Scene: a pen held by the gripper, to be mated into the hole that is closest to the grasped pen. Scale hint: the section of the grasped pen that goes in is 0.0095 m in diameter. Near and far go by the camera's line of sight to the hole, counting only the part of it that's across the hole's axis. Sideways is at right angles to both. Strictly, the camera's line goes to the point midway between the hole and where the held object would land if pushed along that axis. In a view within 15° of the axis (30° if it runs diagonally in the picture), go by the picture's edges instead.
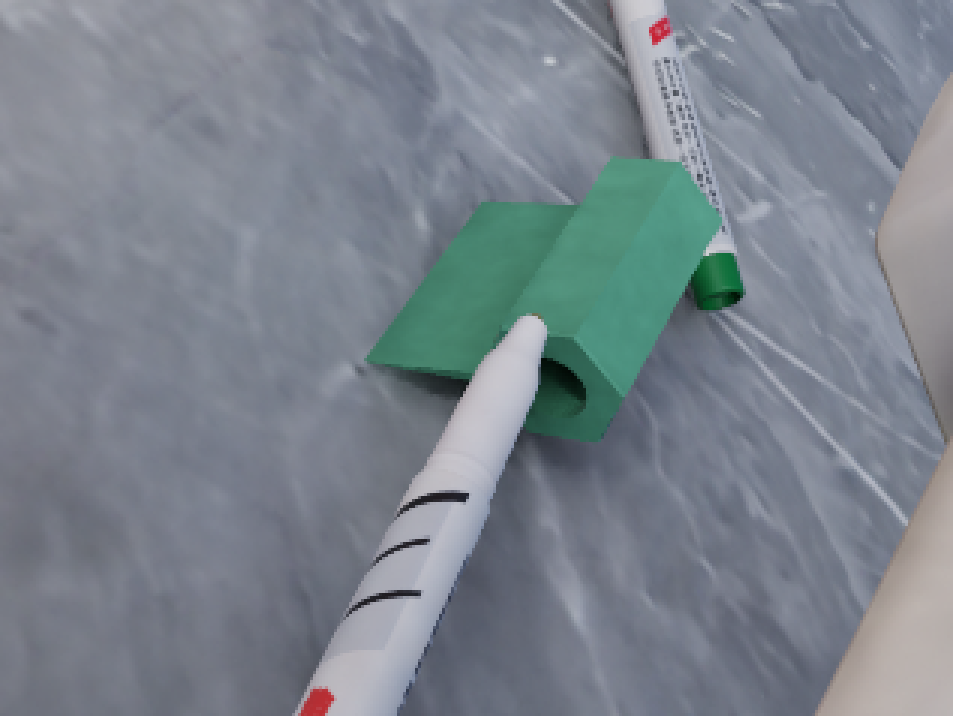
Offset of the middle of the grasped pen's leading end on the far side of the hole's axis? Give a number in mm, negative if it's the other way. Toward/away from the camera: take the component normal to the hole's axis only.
-12
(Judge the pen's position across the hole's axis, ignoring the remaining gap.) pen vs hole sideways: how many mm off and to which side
7 mm, left
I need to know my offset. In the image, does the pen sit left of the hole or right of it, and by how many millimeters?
Left of it, 7 mm
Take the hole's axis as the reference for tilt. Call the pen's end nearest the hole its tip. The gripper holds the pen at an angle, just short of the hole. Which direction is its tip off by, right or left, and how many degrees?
Left, 5.1 degrees
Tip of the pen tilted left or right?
Left
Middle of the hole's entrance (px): x=550, y=387
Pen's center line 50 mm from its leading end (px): x=394, y=614
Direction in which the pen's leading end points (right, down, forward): [0.32, -0.77, 0.55]
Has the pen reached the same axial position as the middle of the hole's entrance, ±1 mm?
Yes
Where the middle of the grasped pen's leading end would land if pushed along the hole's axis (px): x=539, y=313
